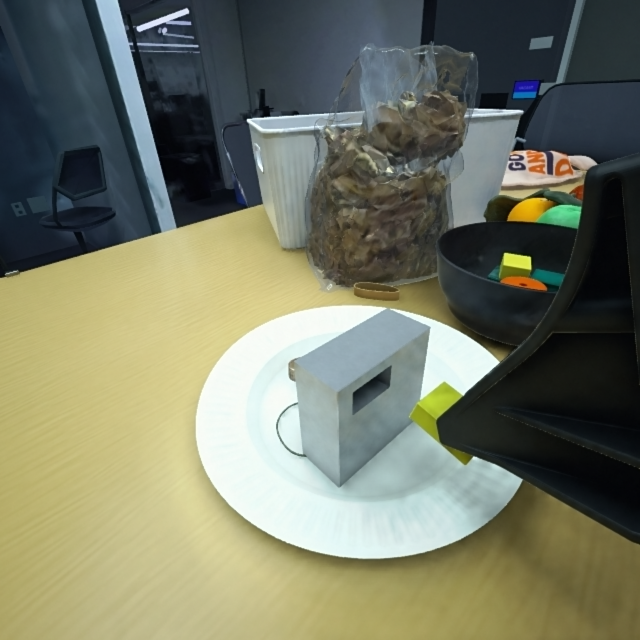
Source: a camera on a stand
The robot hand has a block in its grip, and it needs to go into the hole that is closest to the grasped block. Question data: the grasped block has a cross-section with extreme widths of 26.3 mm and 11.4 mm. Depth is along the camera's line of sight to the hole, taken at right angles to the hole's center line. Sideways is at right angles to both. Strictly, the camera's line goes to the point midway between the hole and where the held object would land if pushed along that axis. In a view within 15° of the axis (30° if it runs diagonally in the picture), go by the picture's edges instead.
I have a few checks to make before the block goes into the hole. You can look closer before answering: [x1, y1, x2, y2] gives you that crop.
[330, 310, 490, 470]
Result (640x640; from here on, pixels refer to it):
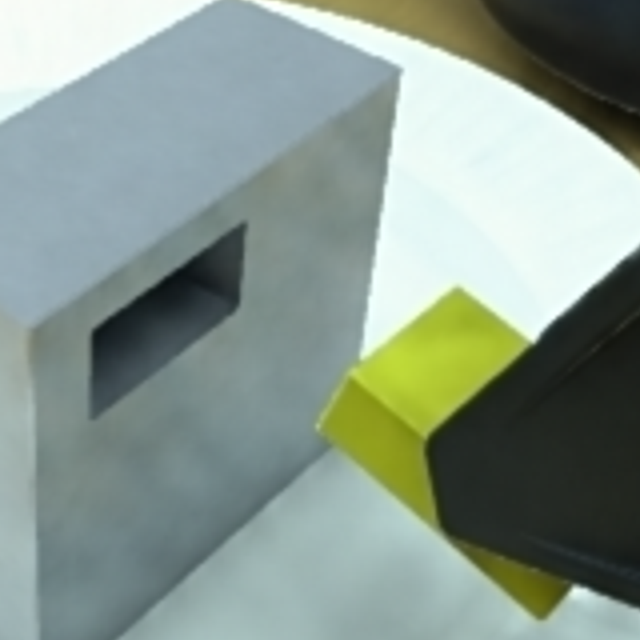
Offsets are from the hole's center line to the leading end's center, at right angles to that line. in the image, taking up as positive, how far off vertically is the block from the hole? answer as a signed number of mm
+11.0 mm
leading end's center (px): (387, 352)
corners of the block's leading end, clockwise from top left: (348, 369), (457, 280), (421, 338), (312, 429)
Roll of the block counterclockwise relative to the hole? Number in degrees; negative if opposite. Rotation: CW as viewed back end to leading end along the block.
-7
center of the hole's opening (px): (170, 318)
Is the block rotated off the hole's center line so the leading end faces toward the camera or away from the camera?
toward
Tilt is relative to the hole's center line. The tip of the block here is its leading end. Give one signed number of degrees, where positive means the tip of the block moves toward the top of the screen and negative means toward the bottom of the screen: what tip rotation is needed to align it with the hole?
-9
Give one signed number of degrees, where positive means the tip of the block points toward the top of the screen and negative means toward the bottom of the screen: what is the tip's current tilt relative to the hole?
9
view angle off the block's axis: 81°
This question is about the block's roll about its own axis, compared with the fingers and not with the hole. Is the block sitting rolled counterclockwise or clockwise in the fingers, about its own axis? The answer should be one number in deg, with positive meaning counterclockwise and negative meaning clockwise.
0
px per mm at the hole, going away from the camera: 3.5
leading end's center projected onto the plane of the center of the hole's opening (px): (215, 251)
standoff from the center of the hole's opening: 27.4 mm
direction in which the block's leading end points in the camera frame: [-0.67, -0.56, 0.49]
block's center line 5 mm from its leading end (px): (420, 379)
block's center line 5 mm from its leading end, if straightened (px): (422, 373)
